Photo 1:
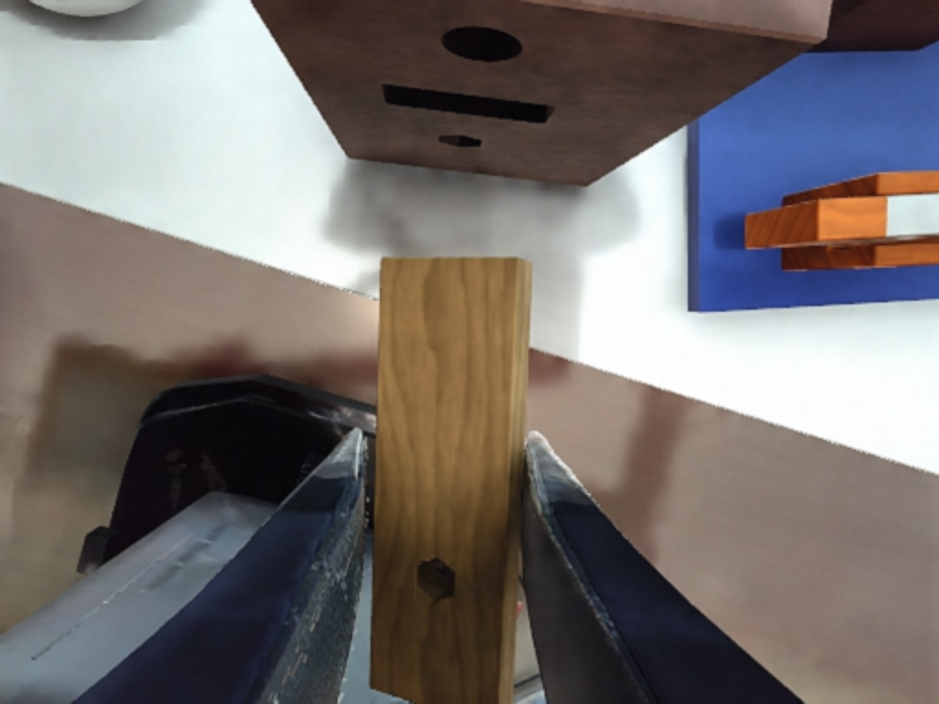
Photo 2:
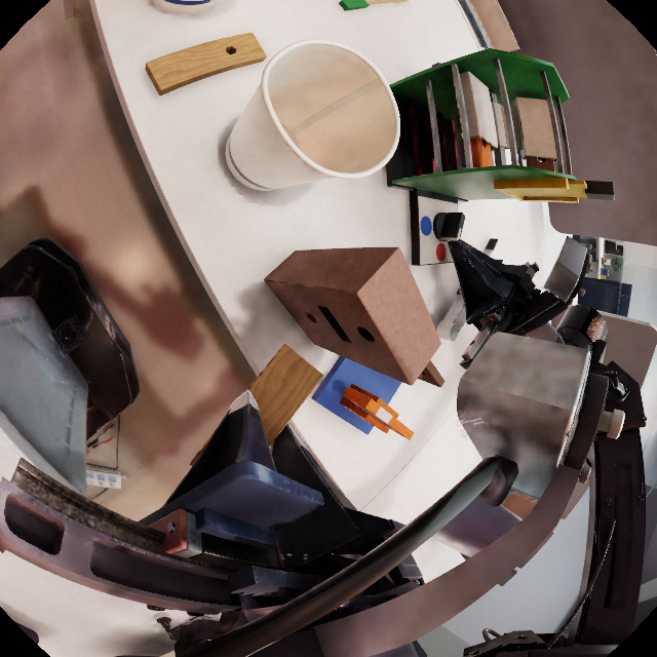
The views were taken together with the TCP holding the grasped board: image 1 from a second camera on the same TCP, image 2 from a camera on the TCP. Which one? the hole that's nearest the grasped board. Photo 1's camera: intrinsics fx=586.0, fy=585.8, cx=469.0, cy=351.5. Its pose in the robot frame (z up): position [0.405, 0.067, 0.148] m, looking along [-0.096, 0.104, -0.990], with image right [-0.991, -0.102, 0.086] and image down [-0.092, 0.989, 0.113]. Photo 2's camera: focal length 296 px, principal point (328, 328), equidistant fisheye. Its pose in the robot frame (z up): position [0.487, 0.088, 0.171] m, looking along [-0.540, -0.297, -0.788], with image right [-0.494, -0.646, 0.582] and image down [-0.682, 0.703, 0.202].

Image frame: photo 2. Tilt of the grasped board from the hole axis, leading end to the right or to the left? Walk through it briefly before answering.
Leading end at (303, 359)
30 mm back along its center line: (267, 405)
If it were straight, that would be at (264, 402)
The difference has a component of 4.3 px to the right
At about 1.97 px/mm, that's 4.3 / 1.97 = 2.2 mm
Its tail end leans asin(2.2 / 30) = 4° that way, so its leading end points to the left
Answer: left

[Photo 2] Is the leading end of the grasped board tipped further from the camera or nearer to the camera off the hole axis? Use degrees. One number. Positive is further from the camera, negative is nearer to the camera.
0

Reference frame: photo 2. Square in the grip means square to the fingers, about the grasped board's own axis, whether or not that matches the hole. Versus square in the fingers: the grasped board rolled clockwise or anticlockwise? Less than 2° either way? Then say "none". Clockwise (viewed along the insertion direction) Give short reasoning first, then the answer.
Across its leading end, its midline runs from (284, 343) to (322, 375)
Square in the fingers, that would run from (288, 344) to (317, 373)
So it's rolled about 27° anticlockwise
Answer: anticlockwise

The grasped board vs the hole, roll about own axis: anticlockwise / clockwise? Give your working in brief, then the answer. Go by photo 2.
Across its leading end, its midline runs from (284, 343) to (322, 375)
Matched to the hole, that would run from (288, 344) to (317, 373)
So it's rolled about 27° anticlockwise
Answer: anticlockwise
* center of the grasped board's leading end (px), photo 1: (455, 258)
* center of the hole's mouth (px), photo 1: (468, 105)
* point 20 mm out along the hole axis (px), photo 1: (456, 225)
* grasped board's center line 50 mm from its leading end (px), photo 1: (445, 538)
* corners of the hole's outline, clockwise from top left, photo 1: (381, 83), (557, 106), (544, 124), (385, 103)
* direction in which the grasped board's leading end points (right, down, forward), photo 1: [0.04, -1.00, -0.07]
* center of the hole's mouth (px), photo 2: (335, 324)
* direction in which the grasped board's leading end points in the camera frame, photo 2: [0.59, -0.75, 0.29]
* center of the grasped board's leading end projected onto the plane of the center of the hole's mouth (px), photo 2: (335, 325)
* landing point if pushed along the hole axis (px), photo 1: (470, 106)
